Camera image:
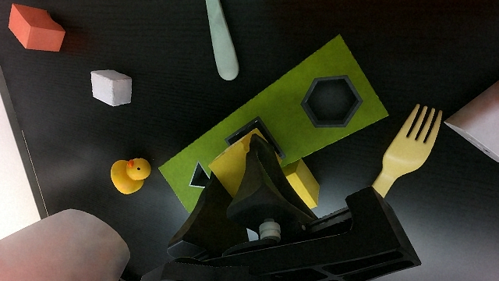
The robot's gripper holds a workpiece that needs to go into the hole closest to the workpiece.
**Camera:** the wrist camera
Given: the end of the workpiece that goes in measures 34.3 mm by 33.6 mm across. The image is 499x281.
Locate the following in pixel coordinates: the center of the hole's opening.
(253, 147)

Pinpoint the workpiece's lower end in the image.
(253, 154)

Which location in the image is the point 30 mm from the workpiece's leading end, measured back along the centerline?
(241, 170)

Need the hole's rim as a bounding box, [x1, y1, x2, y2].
[227, 119, 282, 173]

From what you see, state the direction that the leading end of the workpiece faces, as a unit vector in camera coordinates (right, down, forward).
[0.30, -0.32, 0.90]

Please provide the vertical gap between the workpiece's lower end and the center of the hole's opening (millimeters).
3.1 mm

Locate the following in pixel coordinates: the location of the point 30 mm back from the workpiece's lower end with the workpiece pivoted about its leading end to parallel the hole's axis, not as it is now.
(238, 168)

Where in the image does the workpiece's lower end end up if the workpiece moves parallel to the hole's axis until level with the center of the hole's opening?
(254, 152)

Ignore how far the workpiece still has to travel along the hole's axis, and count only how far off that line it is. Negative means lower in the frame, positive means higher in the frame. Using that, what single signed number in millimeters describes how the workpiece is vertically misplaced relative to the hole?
-4.3 mm

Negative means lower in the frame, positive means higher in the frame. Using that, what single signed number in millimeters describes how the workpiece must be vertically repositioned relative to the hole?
+4.3 mm

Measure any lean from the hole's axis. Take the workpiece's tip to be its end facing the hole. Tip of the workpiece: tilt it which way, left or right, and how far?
4° to the right

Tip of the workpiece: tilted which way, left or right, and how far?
4° to the left

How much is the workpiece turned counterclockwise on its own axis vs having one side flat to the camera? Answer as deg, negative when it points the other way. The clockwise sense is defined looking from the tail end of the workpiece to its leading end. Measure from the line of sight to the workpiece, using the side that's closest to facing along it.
-18

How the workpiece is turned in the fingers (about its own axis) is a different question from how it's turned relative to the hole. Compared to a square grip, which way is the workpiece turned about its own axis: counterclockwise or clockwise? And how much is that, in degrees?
Clockwise, 2°
